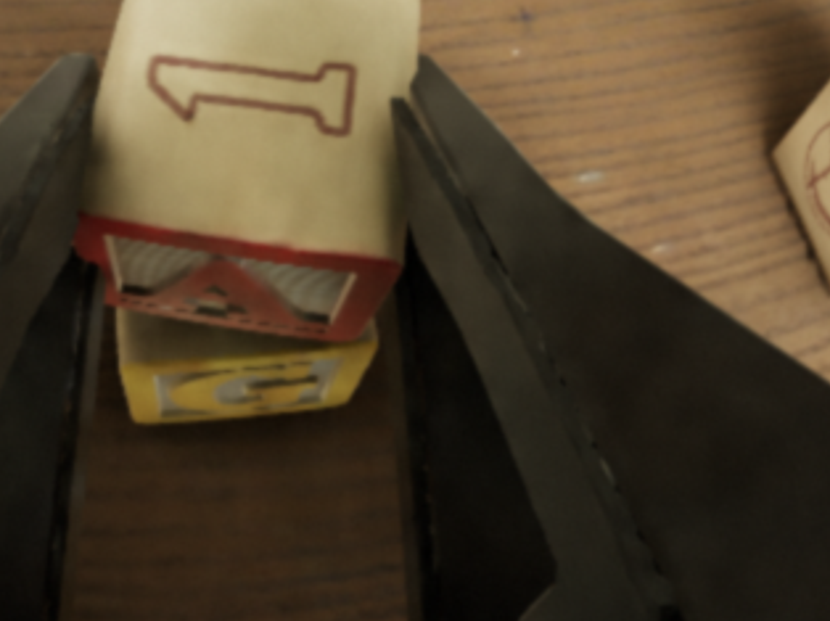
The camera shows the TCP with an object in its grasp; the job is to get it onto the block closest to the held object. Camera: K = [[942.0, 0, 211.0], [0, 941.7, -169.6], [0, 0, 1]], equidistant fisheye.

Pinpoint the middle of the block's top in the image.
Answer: [237, 241]
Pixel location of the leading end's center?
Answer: [244, 207]
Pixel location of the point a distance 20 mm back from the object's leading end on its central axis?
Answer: [253, 136]
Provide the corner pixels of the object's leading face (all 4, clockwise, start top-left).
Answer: [150, 81], [375, 114], [351, 344], [96, 304]
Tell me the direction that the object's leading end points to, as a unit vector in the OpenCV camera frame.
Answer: [-0.02, 0.70, 0.71]
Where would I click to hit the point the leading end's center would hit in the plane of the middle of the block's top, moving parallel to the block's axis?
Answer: [242, 222]
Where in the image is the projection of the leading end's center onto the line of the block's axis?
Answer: [239, 227]
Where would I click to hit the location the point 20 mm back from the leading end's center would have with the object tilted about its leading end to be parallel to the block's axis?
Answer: [252, 121]
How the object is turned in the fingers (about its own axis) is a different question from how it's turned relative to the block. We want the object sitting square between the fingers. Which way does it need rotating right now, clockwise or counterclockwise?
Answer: It needs rotating counterclockwise, by 9°.
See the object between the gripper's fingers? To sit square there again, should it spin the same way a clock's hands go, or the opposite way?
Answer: It should spin the opposite way to a clock's hands, by 9°.
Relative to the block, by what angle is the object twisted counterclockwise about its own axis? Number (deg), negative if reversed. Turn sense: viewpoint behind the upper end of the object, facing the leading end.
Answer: -15
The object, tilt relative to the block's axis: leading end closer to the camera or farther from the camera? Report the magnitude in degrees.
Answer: 5° farther
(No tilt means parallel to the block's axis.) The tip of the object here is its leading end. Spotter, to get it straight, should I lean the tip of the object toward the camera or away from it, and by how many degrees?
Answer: Toward the camera, 5°
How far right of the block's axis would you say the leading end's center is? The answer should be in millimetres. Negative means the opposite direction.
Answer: 0.3
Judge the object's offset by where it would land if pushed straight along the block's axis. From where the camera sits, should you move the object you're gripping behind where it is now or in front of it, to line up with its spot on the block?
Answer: In front
